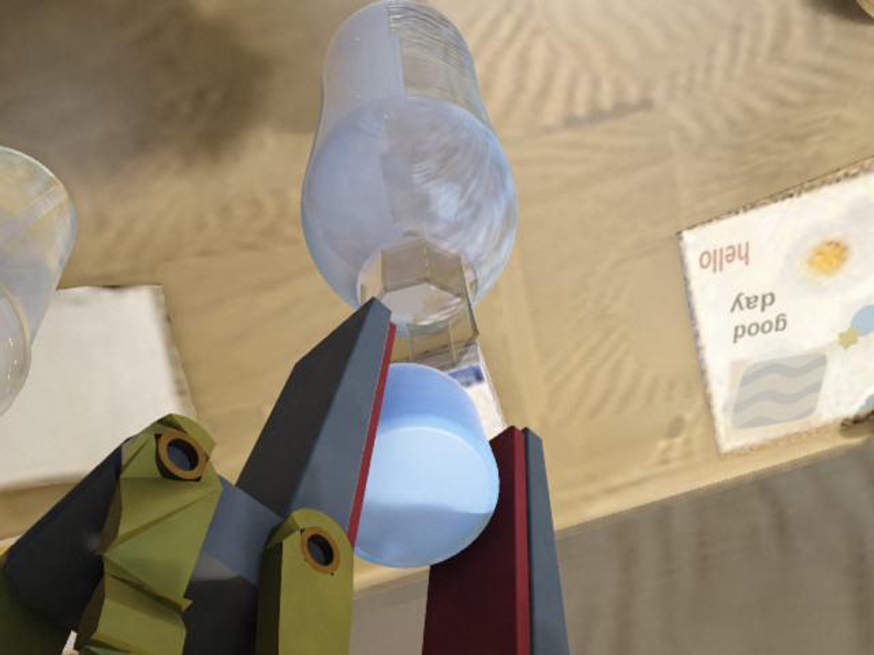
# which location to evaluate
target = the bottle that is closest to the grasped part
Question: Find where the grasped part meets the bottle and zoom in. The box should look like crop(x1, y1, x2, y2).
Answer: crop(170, 210, 610, 650)
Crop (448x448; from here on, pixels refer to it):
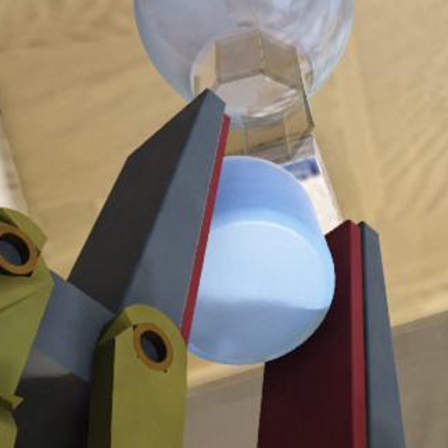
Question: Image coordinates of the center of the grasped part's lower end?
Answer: (233, 230)
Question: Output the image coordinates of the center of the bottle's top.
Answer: (254, 121)
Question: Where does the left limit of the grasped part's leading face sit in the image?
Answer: (150, 239)
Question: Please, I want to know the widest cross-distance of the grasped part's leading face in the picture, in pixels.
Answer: 167 px
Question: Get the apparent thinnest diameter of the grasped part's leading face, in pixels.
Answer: 146 px
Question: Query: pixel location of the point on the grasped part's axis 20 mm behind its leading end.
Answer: (245, 286)
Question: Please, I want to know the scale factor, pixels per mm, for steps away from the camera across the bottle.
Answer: 3.9
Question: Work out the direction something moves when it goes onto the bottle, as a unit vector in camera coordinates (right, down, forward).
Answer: [-0.06, -0.53, 0.85]
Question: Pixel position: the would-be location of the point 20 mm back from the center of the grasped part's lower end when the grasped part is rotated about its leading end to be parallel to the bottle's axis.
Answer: (236, 303)
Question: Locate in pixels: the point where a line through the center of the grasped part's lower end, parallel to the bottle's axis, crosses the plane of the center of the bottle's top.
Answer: (230, 143)
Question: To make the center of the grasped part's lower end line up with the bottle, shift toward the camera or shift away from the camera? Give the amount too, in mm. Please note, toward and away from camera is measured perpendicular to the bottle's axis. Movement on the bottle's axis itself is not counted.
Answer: Toward, 5 mm
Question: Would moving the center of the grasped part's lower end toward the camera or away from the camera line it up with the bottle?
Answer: Toward
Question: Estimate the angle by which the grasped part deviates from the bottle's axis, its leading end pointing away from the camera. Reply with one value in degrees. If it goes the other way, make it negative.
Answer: 10
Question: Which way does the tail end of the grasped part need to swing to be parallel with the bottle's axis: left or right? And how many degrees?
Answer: Left, 5°
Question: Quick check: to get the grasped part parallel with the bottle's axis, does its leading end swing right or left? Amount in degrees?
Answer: Right, 5°
